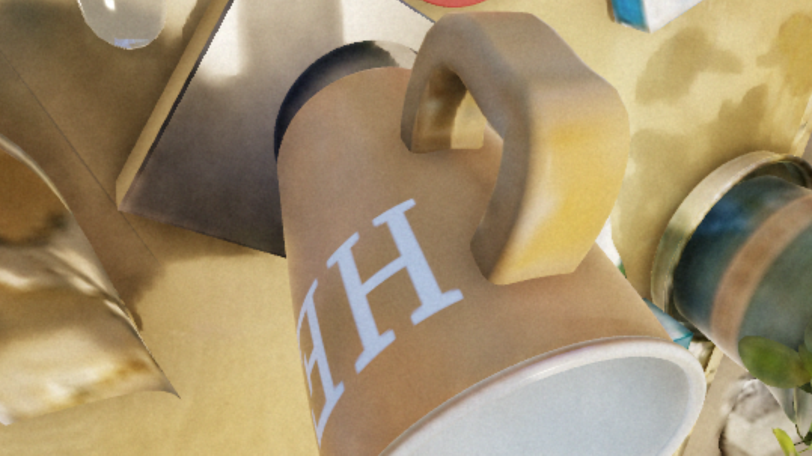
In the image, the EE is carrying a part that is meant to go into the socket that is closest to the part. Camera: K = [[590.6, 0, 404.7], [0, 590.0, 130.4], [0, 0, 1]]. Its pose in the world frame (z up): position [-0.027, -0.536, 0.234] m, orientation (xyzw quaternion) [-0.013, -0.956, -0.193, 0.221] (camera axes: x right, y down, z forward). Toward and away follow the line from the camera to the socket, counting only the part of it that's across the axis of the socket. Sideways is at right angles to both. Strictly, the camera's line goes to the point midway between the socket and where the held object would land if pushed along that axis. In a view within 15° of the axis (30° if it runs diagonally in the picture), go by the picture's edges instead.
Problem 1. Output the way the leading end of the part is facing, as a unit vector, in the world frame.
[-0.10, -0.20, -0.97]
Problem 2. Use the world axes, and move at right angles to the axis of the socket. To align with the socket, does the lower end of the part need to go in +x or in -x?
-x
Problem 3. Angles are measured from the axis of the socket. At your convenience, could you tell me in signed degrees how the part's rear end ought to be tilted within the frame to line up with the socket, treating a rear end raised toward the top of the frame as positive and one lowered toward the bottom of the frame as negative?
+12°
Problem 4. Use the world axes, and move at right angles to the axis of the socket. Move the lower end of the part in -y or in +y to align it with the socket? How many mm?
-y, 0.1 mm
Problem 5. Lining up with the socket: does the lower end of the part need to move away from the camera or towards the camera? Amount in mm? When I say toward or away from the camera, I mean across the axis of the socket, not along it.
away, 2.7 mm
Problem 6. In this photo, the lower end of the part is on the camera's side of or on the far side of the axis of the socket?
camera's side
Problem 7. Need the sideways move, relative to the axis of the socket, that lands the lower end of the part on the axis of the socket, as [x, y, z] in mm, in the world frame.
[-4.1, -0.1, 0.0]
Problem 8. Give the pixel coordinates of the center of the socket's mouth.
(367, 132)
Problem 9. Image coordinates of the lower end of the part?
(374, 150)
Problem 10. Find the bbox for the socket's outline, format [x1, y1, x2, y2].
[273, 39, 448, 215]
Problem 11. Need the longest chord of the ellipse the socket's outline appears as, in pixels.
188 px
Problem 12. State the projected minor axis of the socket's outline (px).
161 px
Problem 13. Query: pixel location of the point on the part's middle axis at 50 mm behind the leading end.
(417, 239)
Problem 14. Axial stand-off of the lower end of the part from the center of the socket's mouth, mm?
17.9 mm
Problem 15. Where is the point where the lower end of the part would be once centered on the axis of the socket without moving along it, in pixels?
(384, 149)
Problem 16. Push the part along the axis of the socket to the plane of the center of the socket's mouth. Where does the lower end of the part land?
(358, 133)
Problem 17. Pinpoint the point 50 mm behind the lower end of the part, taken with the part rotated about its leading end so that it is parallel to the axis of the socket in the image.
(435, 211)
